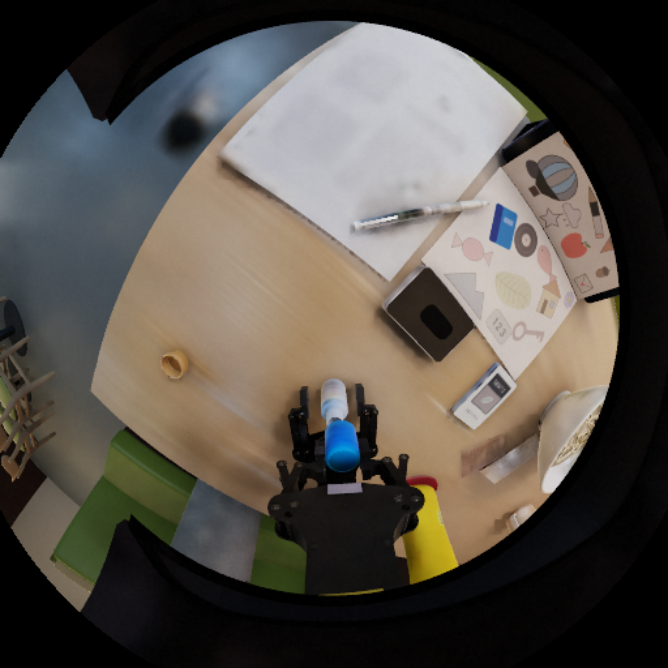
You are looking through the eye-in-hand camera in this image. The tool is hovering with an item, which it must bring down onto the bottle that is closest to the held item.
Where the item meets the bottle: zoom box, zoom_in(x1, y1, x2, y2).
zoom_in(260, 380, 400, 520)
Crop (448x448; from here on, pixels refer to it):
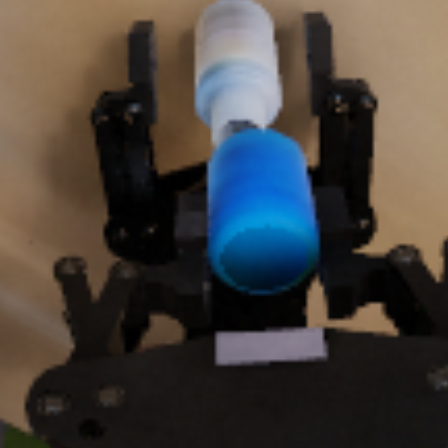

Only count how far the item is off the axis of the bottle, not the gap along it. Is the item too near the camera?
Yes

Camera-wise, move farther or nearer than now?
Farther

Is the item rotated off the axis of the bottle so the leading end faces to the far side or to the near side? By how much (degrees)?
8.2 degrees to the far side
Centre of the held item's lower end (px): (257, 169)
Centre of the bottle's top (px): (239, 137)
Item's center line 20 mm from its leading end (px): (260, 214)
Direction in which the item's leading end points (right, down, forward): [-0.02, -0.21, 0.98]
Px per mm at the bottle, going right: 3.5
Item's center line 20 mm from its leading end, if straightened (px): (261, 222)
